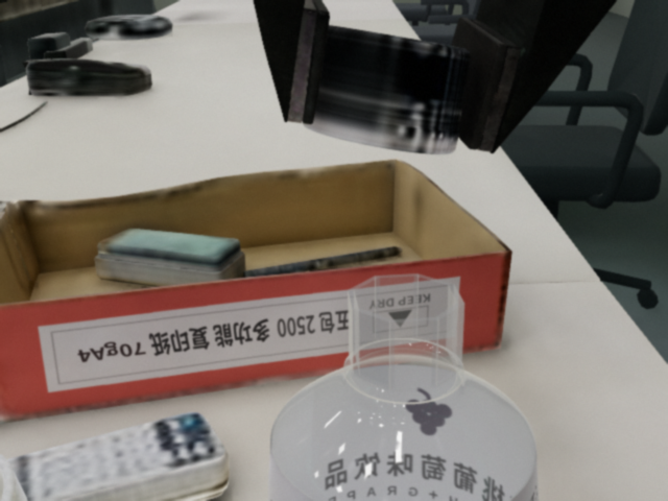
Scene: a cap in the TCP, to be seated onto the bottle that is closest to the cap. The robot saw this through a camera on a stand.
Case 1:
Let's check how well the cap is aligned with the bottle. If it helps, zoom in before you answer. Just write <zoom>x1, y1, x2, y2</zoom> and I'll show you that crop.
<zoom>200, 0, 590, 390</zoom>
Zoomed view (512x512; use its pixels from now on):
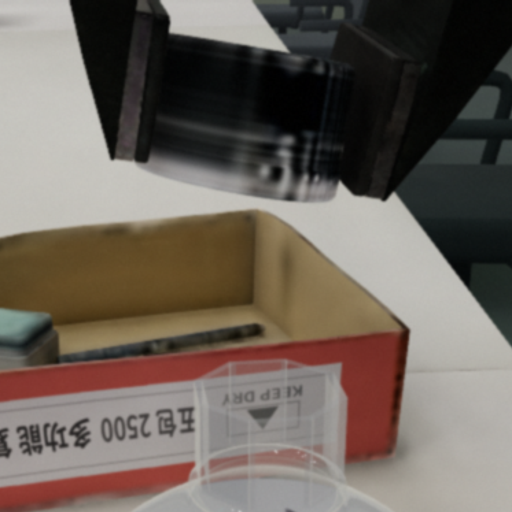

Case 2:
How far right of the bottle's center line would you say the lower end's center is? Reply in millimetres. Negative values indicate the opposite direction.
-6

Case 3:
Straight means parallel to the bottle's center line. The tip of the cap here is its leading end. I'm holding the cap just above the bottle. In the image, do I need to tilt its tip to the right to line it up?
Yes

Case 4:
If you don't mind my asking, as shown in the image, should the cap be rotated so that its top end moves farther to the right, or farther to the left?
Its top end should move 10° farther to the left.

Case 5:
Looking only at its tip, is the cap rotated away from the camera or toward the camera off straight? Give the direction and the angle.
Toward the camera, 8°

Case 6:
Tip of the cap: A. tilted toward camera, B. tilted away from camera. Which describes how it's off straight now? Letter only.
A

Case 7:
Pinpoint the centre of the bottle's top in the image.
(269, 388)

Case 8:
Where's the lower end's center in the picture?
(234, 181)

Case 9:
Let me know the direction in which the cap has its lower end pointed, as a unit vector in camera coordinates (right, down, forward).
[-0.17, 0.95, 0.26]

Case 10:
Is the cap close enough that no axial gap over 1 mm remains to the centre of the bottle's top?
No

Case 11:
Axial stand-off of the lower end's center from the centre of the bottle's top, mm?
36 mm

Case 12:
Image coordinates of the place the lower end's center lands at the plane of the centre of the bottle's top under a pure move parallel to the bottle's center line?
(234, 389)

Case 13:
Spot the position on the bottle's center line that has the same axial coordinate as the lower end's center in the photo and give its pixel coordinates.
(272, 179)
